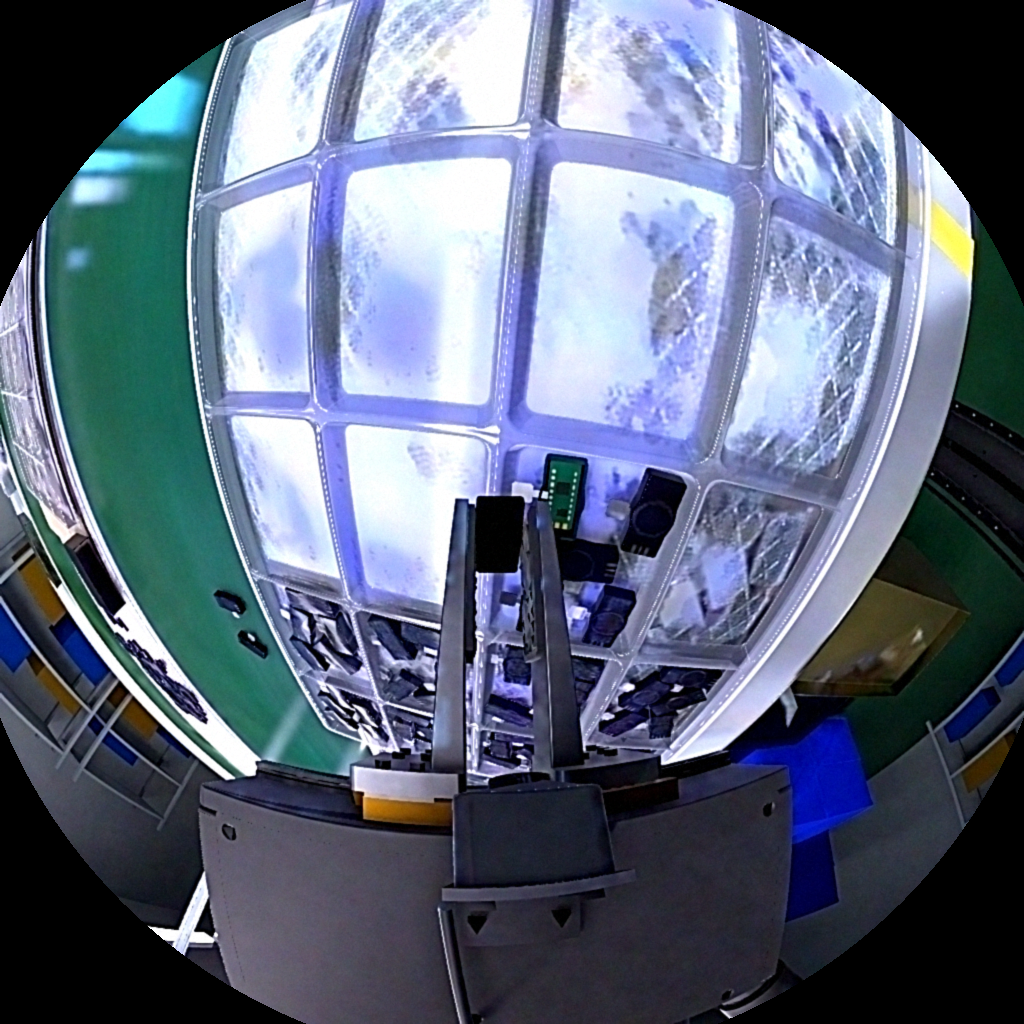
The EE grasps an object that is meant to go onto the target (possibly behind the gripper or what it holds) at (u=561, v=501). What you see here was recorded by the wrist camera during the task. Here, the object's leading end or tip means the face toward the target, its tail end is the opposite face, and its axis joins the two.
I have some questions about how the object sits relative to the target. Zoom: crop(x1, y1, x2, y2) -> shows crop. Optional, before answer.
crop(390, 420, 650, 680)
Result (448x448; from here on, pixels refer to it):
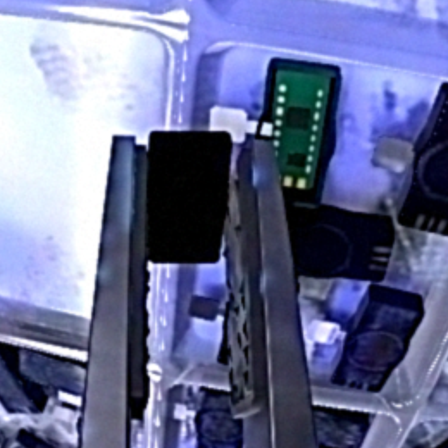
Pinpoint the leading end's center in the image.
(186, 198)
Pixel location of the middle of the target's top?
(295, 140)
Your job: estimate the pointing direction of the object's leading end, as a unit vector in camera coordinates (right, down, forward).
[-0.06, -0.63, 0.77]
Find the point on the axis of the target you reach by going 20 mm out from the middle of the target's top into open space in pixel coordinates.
(290, 193)
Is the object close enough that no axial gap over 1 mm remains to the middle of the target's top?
No
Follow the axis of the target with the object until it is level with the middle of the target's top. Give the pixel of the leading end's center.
(201, 154)
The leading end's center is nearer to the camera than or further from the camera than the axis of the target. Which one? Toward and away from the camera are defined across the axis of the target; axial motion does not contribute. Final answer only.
Further
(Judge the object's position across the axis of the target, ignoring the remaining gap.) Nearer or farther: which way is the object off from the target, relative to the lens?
Farther
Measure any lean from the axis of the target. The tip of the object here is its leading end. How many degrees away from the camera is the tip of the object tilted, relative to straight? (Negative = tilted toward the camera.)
-6.3°
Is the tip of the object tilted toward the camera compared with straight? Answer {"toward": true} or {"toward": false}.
{"toward": true}
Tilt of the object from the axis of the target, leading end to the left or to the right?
Left
